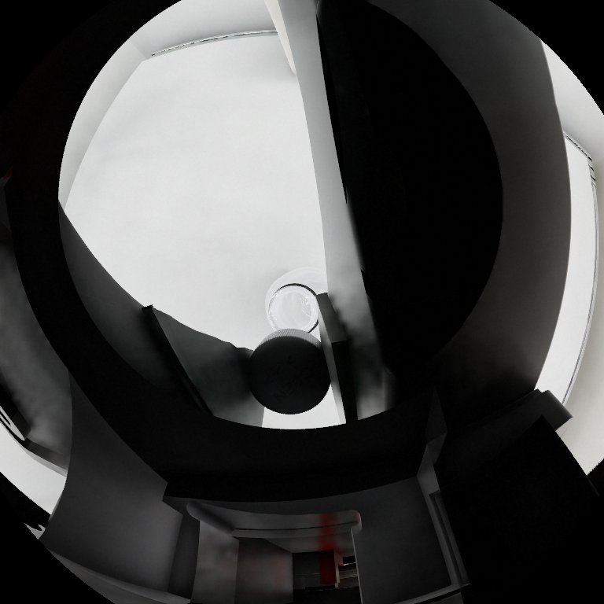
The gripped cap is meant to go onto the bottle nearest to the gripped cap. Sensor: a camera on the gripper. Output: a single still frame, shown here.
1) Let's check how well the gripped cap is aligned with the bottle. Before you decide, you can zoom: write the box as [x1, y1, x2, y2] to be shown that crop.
[230, 260, 420, 450]
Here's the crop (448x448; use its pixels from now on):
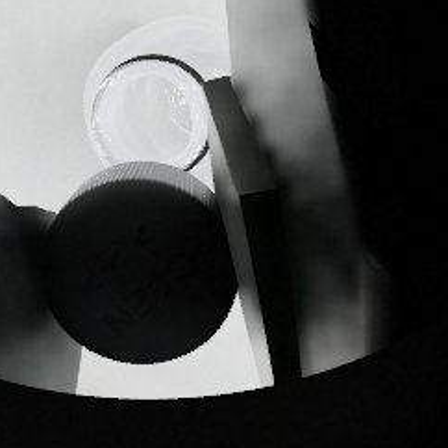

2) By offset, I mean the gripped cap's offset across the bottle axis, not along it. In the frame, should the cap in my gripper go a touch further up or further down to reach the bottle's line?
up

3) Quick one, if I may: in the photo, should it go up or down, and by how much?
Up, 18.4 mm

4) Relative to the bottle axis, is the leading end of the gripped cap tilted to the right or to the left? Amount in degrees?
left, 6°

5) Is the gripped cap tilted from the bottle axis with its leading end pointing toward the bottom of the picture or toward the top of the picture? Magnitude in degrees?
up, 2°

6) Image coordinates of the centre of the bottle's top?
[142, 123]

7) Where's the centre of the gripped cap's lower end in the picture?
[144, 249]

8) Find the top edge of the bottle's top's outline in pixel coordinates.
[142, 65]

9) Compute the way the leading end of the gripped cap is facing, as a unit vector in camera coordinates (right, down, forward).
[0.04, -0.07, 1.00]

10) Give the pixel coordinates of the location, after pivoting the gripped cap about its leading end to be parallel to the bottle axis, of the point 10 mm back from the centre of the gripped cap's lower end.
[132, 268]

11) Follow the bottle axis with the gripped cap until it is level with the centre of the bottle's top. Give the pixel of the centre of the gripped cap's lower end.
[170, 207]
